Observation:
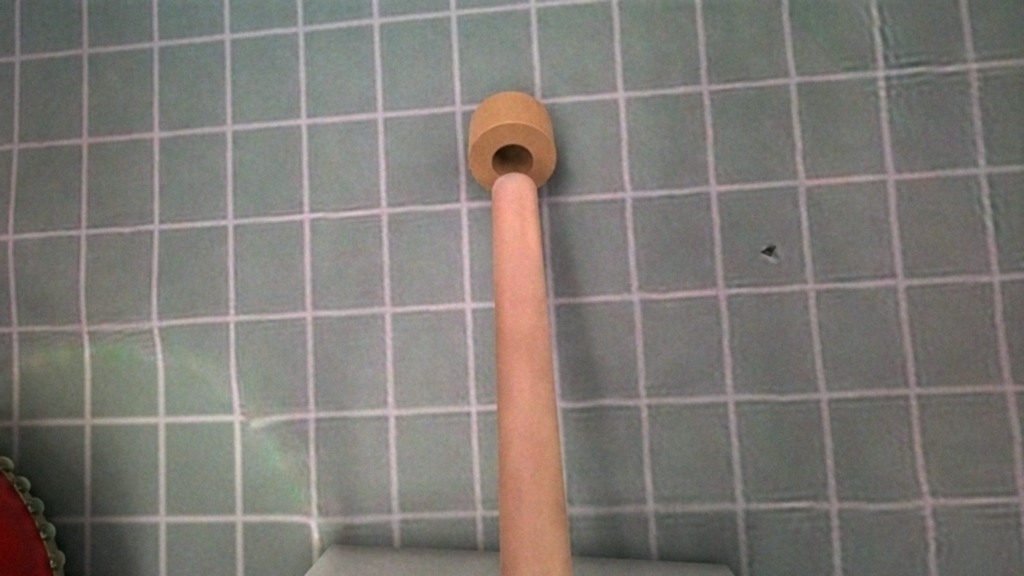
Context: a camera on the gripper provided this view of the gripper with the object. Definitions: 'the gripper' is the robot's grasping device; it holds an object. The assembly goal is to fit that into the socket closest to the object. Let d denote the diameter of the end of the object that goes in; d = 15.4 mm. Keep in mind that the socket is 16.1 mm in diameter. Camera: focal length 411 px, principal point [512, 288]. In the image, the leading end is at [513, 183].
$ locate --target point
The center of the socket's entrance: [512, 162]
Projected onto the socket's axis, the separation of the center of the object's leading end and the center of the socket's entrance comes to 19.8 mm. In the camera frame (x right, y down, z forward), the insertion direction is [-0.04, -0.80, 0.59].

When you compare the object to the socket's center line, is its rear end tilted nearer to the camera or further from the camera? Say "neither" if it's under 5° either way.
further

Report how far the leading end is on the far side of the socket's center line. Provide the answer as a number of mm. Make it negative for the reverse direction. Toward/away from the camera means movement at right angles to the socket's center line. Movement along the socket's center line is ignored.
-5.8

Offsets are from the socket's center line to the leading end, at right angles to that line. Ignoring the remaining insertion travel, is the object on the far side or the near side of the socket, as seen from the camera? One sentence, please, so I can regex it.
It is on the near side.
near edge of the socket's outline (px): [511, 144]
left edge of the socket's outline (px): [491, 163]
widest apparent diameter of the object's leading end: 38 px
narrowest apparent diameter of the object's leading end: 27 px
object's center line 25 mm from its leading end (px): [517, 241]
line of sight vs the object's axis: 46°
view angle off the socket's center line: 37°
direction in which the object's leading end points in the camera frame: [-0.04, -0.86, 0.50]
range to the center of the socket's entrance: 16.7 cm
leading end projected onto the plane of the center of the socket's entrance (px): [511, 149]
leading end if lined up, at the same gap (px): [514, 196]
